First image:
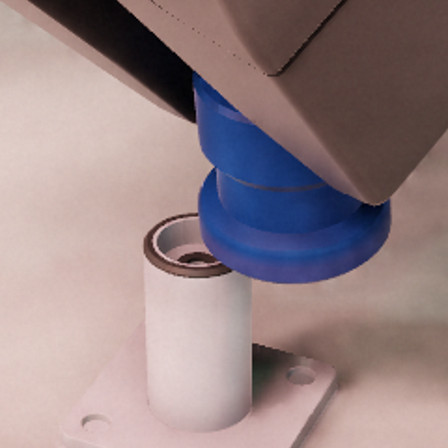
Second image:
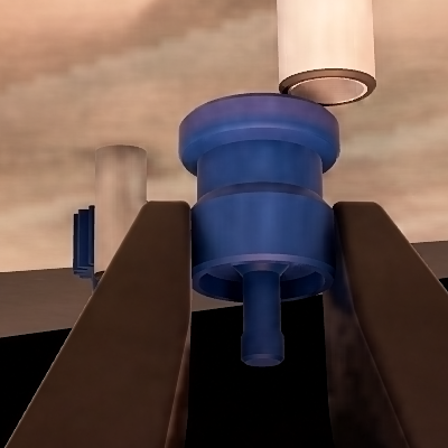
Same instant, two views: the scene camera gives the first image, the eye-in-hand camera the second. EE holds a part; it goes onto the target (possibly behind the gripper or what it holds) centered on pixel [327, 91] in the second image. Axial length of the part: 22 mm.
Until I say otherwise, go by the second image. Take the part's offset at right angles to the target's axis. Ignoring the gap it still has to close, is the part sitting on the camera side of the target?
No

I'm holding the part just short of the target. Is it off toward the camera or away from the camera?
It's off away from the camera.

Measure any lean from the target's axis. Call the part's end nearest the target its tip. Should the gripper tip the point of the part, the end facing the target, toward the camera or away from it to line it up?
Toward the camera

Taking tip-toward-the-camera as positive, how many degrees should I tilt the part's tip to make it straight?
7 degrees

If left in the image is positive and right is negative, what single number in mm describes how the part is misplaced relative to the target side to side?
+6.2 mm
